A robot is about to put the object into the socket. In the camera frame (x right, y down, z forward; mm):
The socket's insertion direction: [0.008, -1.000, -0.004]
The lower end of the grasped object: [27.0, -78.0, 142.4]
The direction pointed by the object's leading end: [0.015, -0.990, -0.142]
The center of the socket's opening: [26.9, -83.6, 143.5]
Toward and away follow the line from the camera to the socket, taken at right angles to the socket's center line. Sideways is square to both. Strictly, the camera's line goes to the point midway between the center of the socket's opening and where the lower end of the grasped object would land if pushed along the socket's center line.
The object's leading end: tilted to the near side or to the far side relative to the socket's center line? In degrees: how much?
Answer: near side, 7.7 degrees
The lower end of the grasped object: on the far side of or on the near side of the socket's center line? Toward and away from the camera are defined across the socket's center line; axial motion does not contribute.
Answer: near side
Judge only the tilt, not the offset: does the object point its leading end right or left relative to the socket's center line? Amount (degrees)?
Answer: right, 1.9 degrees
